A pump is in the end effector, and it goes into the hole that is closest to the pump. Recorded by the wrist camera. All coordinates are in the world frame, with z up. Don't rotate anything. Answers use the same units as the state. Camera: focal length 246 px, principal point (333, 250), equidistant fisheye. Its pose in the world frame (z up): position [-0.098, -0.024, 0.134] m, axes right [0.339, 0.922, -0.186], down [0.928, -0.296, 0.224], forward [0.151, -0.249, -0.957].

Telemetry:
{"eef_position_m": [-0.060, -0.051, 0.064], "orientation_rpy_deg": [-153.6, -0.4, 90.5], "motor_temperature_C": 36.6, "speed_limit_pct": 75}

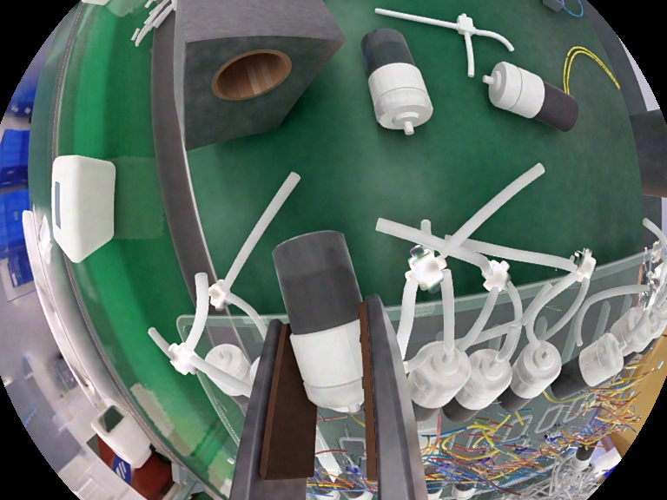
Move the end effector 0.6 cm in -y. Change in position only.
[0.000, -0.006, 0.000]
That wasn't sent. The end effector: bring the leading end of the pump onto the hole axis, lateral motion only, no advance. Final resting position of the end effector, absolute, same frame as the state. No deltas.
[-0.060, -0.049, 0.066]
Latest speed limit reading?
75%
